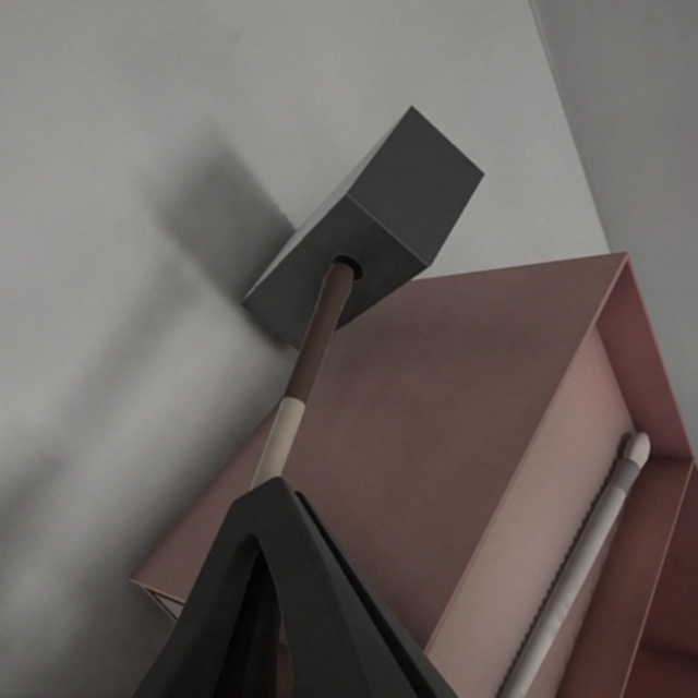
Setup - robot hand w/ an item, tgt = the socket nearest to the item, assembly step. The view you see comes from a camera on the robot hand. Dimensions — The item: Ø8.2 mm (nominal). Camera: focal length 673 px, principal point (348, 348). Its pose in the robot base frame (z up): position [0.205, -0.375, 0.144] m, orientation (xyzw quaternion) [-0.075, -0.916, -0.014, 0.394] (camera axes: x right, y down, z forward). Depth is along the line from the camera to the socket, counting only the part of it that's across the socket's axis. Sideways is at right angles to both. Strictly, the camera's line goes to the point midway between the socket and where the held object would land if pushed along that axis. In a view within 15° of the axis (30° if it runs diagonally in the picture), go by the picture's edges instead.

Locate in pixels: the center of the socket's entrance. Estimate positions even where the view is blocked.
(348, 267)
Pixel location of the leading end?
(342, 270)
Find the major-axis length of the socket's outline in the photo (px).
34 px
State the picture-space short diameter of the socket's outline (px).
20 px
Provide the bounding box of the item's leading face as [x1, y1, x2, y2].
[330, 262, 354, 279]
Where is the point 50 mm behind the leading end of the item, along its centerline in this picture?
(288, 418)
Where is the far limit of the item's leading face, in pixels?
(338, 277)
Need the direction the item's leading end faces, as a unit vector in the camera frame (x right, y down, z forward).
[0.27, -0.80, 0.53]
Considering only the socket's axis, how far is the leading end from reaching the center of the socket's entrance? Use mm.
4.3 mm
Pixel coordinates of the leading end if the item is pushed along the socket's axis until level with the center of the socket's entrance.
(349, 260)
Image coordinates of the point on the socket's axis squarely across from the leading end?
(341, 277)
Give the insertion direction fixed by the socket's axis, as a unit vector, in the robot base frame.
[-0.78, -0.62, 0.00]
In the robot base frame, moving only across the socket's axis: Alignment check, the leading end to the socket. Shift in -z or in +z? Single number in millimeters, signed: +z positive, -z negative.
-2.1
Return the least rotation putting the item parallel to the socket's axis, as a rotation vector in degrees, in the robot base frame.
[-5, 7, -8]
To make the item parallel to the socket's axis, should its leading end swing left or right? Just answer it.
right
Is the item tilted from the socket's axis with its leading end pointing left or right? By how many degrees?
left, 11°
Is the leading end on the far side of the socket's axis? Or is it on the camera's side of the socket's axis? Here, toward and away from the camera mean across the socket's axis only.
camera's side
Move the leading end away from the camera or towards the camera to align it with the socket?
away
